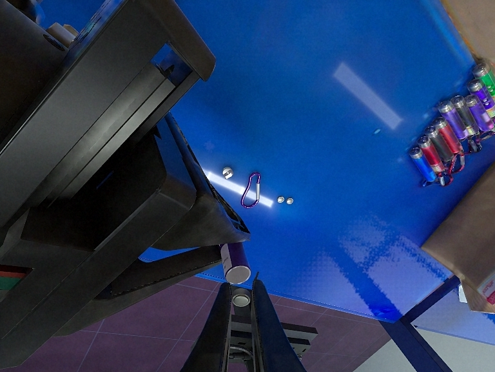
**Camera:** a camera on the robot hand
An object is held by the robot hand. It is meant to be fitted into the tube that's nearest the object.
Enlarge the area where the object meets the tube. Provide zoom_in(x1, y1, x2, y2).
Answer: zoom_in(190, 220, 290, 320)
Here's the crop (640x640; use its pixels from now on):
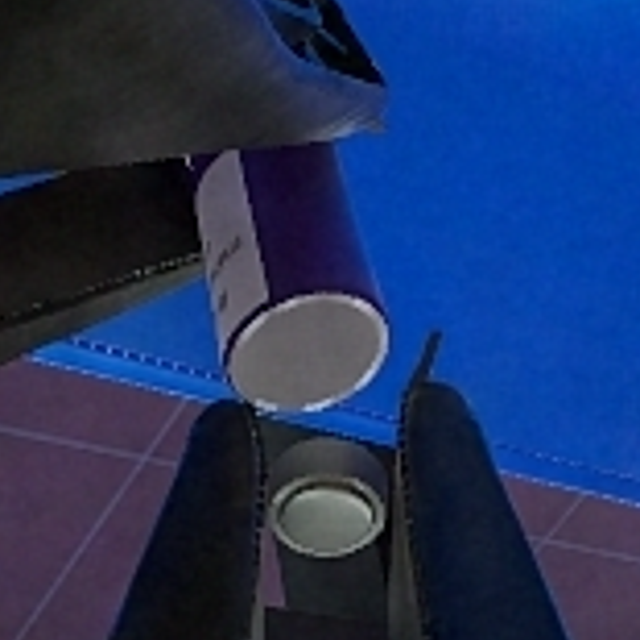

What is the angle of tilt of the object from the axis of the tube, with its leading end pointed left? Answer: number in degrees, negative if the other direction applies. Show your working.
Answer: Leading end at (327,478)
10 mm back along its center line: (325,610)
If it were straight, that would be at (355,613)
The difference has a component of 29.2 px left
At about 15.21 px/mm, that's 29.2 / 15.21 = 1.9 mm
Its back end leans asin(1.9 / 10) = 11° that way, so its leading end points right
=> -11

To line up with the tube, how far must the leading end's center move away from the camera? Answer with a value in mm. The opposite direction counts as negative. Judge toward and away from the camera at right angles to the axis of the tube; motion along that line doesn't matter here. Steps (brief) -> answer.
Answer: Leading end at (327,478), tube at (309,353)
Gap along the axis ≈ 5.9 mm
Pushed straight in, it lands at (312,410)
Its miss has a component of 55.9 px farther from the camera
Scale that way ≈ 8.91 px/mm
Offset = 55.9 / 8.91 = 6.3 mm
=> -6.3

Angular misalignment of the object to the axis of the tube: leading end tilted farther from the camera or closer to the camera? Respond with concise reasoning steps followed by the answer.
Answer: If it were straight, the object would be seen about 55° from end-on
It's seen about 50° from end-on
Its back end leans 55 - 50 = 5° closer to the camera, so its leading end points farther from the camera
=> farther

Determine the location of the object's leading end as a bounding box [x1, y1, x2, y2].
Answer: [267, 434, 387, 521]

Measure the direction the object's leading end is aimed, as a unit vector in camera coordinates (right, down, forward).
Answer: [-0.01, -0.39, 0.92]
